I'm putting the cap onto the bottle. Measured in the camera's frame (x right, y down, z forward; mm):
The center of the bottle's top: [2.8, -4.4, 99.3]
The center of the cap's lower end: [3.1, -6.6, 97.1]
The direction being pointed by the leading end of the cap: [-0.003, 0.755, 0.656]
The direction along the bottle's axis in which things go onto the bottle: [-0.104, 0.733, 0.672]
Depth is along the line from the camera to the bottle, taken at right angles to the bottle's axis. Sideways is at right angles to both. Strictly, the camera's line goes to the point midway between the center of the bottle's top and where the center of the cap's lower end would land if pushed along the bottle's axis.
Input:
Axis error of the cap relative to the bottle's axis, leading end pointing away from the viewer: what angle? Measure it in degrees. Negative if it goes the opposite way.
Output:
-1

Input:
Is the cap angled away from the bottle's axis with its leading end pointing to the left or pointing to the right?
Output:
Right

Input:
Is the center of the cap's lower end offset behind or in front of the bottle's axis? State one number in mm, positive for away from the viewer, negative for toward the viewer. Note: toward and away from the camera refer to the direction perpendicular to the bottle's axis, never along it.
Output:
-0.1
